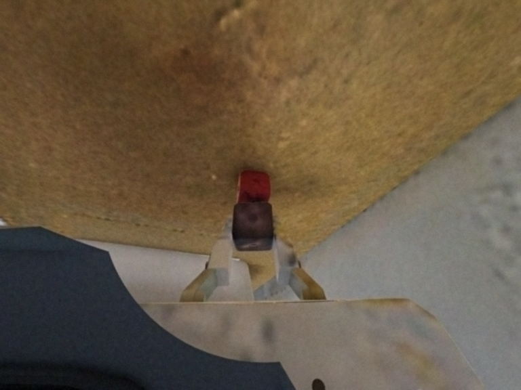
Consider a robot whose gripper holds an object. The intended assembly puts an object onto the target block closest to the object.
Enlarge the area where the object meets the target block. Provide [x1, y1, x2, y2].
[210, 150, 310, 250]
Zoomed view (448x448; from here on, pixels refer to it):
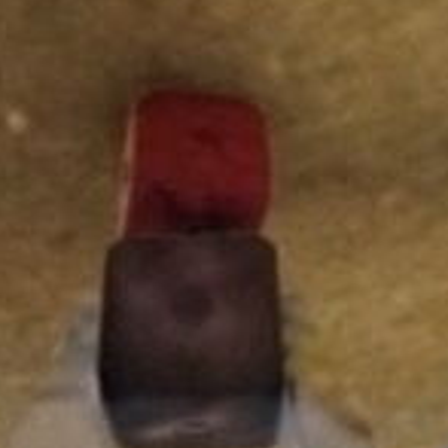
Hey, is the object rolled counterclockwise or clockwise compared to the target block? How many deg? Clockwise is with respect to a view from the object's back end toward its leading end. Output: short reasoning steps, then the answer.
Across its leading end, its midline runs from [115, 274] to [271, 271]
Matched to the target block, that would run from [115, 266] to [269, 279]
So it's rolled about 12° counterclockwise
=> counterclockwise, 12°
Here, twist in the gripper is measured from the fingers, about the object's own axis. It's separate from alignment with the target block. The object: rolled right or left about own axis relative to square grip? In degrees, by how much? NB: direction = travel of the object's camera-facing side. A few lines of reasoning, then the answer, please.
Across its leading end, its midline runs from [115, 274] to [271, 271]
Square in the fingers, that would run from [115, 272] to [271, 273]
So it's rolled about 3° left
=> left, 3°
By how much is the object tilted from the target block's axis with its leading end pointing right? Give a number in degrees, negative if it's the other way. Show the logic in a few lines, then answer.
Leading end at [193, 273]
30 mm back along its center line: [193, 400]
If it were straight, that would be at [196, 395]
The difference has a component of 2.9 px left
At about 4.97 px/mm, that's 2.9 / 4.97 = 0.6 mm
Its back end leans asin(0.6 / 30) = 1° that way, so its leading end points right
=> 1
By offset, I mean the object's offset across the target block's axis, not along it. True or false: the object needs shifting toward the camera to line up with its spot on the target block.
False
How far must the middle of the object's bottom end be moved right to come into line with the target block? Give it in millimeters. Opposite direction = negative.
0.1
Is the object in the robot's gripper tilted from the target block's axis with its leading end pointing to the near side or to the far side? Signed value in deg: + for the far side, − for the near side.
-4
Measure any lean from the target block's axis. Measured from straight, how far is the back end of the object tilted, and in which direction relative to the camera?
4°, away from the camera
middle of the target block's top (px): [193, 234]
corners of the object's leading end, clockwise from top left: [106, 231], [274, 227], [269, 308], [123, 312]
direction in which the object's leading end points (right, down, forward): [-0.02, -0.81, 0.58]
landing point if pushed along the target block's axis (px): [192, 220]
